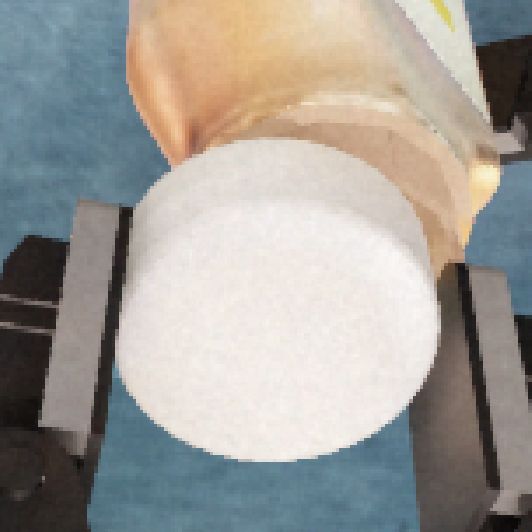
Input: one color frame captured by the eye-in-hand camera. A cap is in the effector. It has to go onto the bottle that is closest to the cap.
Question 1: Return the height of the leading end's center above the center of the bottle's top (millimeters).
5
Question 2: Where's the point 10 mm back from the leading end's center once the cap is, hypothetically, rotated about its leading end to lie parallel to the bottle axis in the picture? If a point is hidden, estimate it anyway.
[275, 325]
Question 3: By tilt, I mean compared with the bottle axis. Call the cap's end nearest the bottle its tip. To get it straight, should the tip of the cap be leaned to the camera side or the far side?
Lean it 8° to the camera side.
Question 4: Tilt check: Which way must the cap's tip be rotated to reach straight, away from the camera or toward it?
The tip must be rotated 8° toward the camera.
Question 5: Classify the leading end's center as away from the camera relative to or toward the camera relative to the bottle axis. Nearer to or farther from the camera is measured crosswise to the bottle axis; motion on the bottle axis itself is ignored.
toward
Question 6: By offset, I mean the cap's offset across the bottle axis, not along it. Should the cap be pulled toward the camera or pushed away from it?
pushed
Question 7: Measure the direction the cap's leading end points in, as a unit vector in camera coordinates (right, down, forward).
[-0.07, -0.56, 0.82]
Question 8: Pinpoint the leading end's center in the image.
[273, 270]
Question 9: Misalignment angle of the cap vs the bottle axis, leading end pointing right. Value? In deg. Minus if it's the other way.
-1
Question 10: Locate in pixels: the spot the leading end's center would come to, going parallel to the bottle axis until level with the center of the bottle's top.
[272, 244]
